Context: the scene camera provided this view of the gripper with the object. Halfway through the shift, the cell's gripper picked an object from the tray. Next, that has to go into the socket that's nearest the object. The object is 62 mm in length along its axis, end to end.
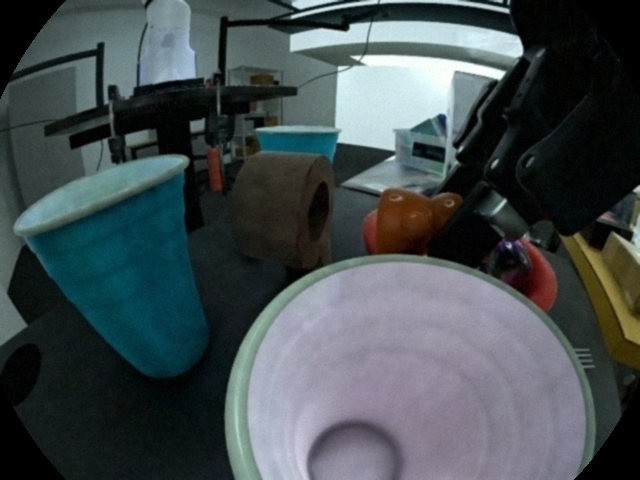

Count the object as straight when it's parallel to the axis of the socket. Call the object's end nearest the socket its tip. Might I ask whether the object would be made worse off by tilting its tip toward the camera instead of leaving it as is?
No

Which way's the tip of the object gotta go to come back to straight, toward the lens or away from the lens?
Toward

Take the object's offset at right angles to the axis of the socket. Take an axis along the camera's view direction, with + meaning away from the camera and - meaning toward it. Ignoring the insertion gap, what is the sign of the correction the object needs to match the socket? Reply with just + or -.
+

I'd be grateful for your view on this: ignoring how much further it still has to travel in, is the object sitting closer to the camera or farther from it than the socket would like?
closer

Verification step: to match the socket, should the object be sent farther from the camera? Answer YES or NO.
YES

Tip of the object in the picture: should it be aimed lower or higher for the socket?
higher

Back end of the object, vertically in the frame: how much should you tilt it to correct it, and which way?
6°, down

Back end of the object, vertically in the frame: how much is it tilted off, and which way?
6°, up
